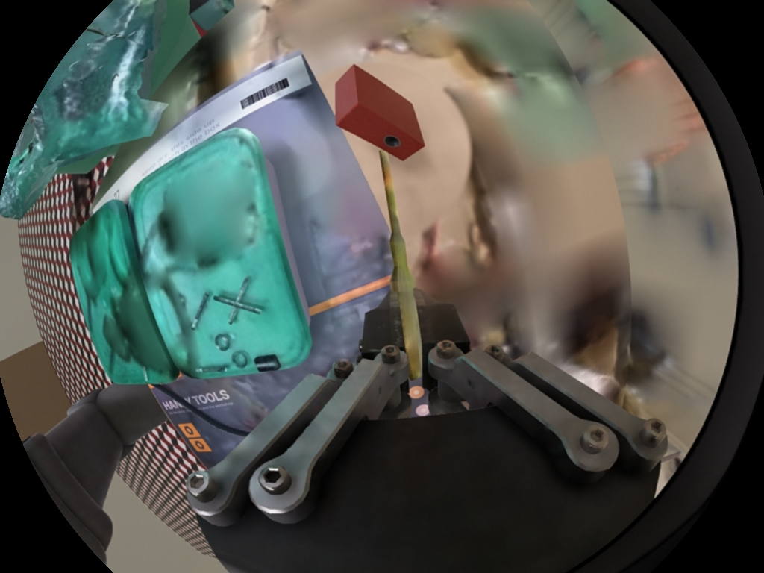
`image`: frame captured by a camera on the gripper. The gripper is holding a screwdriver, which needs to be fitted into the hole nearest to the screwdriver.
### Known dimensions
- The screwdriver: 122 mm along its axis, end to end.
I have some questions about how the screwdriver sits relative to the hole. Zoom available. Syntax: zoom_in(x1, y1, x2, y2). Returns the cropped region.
zoom_in(330, 110, 430, 210)
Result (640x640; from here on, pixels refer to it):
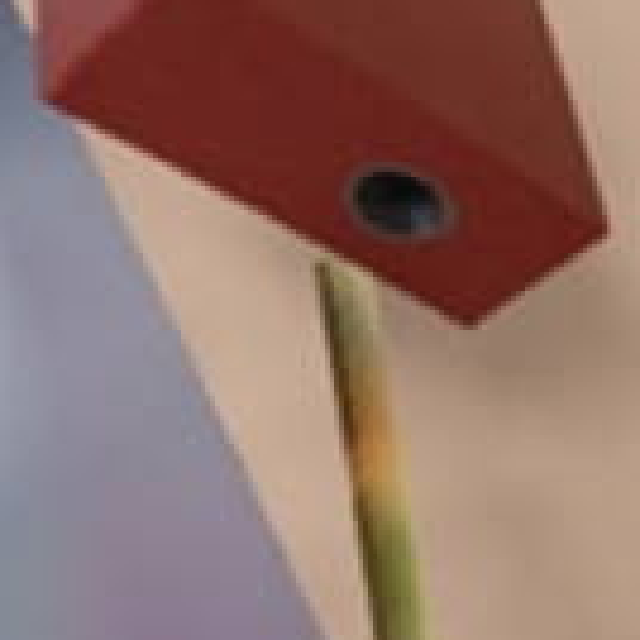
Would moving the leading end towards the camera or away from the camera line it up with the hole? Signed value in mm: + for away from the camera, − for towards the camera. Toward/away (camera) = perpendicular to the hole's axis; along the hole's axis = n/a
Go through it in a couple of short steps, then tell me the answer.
Leading end at x=342, y=269, hole at x=398, y=205
Gap along the axis ≈ 11.5 mm
Pushed straight in, it lands at x=327, y=180
Its miss has a component of 35.9 px towards the camera
Scale that way ≈ 7.57 px/mm
Offset = 35.9 / 7.57 = 4.7 mm
Answer: 4.7
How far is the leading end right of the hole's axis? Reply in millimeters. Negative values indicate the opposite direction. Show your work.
Leading end at x=342, y=269, hole at x=398, y=205
Gap along the axis ≈ 11.5 mm
Pushed straight in, it lands at x=327, y=180
Its miss has a component of 65.9 px left
Scale that way ≈ 11.13 px/mm
Offset = 65.9 / 11.13 = 5.9 mm
Answer: -5.9
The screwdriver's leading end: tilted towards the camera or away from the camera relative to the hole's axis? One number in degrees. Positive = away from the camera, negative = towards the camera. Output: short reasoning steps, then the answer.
If it were straight, the screwdriver would be seen about 47° from end-on
It's seen about 62° from end-on
Its tail end leans 62 - 47 = 15° away from the camera, so its leading end points towards the camera
Answer: -15
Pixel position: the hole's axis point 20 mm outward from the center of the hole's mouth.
x=430, y=365
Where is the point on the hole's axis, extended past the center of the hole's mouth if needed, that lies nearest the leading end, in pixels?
x=416, y=294
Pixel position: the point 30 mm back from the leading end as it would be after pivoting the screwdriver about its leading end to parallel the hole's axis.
x=387, y=549
